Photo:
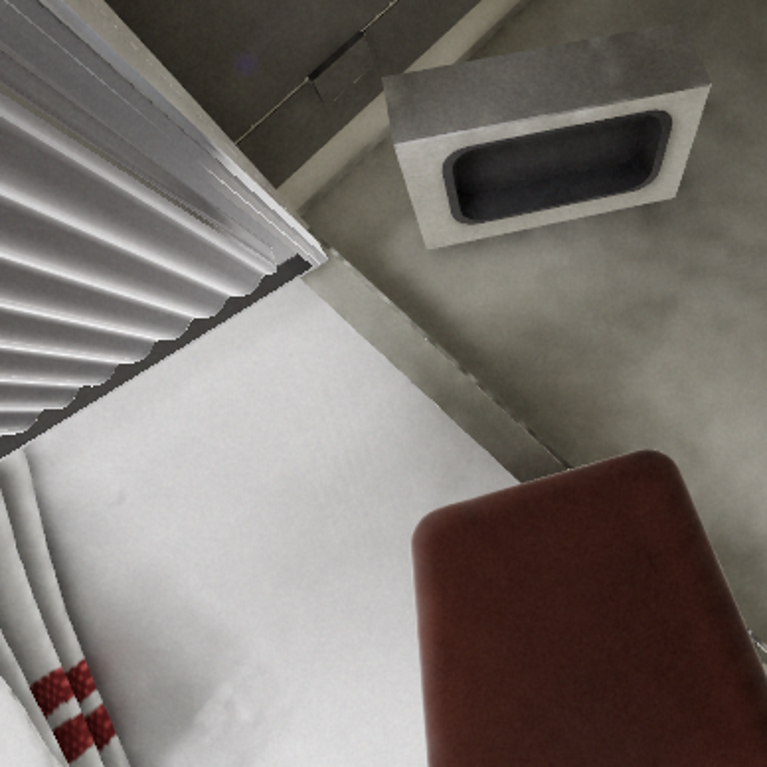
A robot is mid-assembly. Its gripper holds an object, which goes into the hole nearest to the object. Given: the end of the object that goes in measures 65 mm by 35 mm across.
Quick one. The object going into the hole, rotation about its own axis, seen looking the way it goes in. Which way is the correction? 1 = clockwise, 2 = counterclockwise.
1
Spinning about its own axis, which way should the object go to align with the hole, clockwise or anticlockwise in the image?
It should go clockwise.
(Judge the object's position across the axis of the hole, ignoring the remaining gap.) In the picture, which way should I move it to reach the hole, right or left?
right
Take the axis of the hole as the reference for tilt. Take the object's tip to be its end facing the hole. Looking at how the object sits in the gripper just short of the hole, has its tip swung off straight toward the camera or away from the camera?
Its tip has swung 17° away from the camera.
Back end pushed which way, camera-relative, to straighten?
Away from the camera.
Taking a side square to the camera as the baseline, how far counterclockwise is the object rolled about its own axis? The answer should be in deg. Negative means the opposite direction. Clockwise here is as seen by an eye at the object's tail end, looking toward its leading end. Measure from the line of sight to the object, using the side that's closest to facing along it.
3
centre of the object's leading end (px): (545, 499)
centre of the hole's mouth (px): (558, 171)
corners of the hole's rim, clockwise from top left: (448, 154), (666, 110), (648, 185), (463, 224)
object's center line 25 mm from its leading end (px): (570, 602)
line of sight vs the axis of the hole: 54°
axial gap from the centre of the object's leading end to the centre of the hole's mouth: 97.9 mm
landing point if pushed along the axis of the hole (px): (471, 191)
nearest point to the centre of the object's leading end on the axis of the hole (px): (656, 470)
